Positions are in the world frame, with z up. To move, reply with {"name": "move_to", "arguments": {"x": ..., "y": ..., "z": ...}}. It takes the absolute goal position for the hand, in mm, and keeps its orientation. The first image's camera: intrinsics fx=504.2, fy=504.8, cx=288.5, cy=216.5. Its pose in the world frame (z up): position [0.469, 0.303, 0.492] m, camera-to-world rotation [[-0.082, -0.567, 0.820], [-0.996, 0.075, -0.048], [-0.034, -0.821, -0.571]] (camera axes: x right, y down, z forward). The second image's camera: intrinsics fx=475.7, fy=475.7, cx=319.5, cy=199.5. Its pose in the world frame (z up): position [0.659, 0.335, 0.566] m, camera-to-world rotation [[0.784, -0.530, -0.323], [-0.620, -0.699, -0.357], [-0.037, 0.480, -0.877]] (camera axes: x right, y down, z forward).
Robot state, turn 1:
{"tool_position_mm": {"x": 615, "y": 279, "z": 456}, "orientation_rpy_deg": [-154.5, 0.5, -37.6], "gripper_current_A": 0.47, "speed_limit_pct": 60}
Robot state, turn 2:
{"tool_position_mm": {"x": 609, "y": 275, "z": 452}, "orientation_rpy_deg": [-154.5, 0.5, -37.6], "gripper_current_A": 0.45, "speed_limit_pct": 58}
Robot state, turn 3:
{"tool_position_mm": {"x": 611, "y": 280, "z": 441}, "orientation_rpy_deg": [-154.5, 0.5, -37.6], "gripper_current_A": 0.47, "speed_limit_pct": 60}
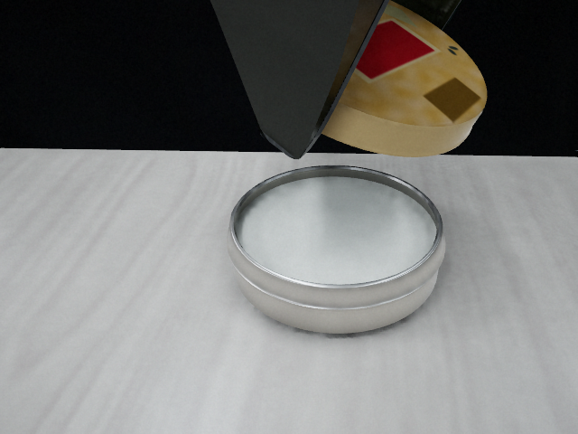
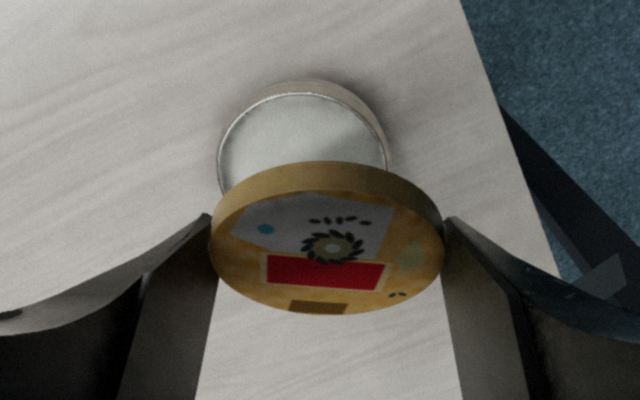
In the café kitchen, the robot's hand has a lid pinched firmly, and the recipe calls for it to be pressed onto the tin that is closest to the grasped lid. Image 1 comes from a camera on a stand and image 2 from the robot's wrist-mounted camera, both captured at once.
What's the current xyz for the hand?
{"x": 611, "y": 280, "z": 441}

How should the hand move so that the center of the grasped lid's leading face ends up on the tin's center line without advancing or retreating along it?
{"name": "move_to", "arguments": {"x": 603, "y": 287, "z": 441}}

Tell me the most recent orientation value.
[-154.5, 0.5, -37.6]

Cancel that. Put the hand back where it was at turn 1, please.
{"name": "move_to", "arguments": {"x": 615, "y": 279, "z": 456}}
